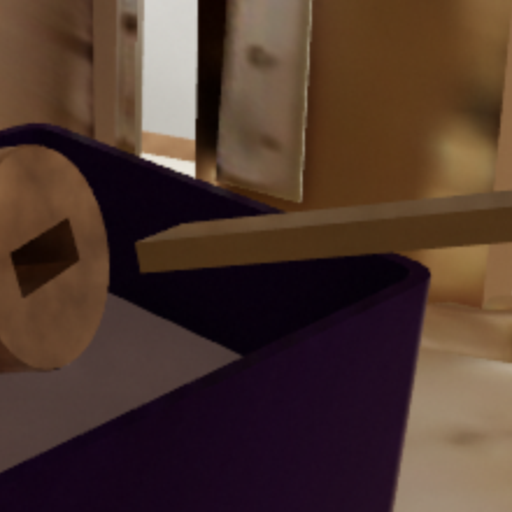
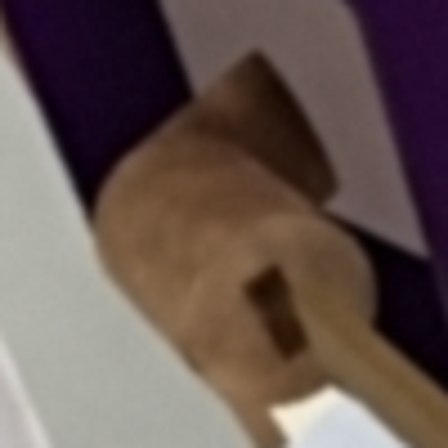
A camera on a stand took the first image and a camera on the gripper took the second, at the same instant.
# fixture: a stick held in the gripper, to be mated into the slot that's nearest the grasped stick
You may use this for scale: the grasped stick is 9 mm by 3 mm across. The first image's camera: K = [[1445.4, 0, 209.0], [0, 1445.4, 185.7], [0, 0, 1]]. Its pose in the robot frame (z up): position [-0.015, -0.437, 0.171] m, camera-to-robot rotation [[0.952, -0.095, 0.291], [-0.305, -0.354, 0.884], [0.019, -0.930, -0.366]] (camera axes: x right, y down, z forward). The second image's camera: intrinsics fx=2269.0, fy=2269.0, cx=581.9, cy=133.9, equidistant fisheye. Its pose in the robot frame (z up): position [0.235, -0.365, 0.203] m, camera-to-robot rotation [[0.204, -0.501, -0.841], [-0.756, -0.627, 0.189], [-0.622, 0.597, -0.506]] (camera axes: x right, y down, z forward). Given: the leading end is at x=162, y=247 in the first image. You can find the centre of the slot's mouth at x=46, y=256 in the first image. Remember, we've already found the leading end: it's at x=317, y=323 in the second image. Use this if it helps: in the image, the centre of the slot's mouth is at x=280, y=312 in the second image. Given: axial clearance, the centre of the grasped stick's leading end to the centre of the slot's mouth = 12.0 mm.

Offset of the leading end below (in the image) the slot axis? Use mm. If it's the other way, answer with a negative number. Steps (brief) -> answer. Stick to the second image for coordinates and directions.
Leading end at x=317, y=323, slot at x=280, y=312
Gap along the axis ≈ 12.0 mm
Pushed straight in, it lands at x=277, y=287
Its miss has a component of 25.3 px up in the image
Scale that way ≈ 8.59 px/mm
Offset = 25.3 / 8.59 = 2.9 mm
Answer: -2.9
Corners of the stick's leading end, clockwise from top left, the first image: x=134, y=242, x=182, y=223, x=187, y=252, x=140, y=273
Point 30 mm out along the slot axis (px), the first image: x=313, y=232
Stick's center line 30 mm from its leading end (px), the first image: x=447, y=221
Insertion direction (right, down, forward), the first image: [-0.86, 0.10, 0.50]
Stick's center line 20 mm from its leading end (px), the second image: x=392, y=392
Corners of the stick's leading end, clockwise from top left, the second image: x=290, y=293, x=315, y=280, x=343, y=352, x=318, y=365
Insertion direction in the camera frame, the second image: [-0.46, -0.25, 0.85]
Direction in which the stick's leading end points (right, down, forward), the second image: [-0.47, -0.26, 0.84]
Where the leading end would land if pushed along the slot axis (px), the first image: x=63, y=256
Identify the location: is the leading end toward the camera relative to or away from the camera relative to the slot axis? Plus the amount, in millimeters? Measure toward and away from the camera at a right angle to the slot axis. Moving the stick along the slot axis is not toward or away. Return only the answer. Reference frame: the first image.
Away, 3.0 mm
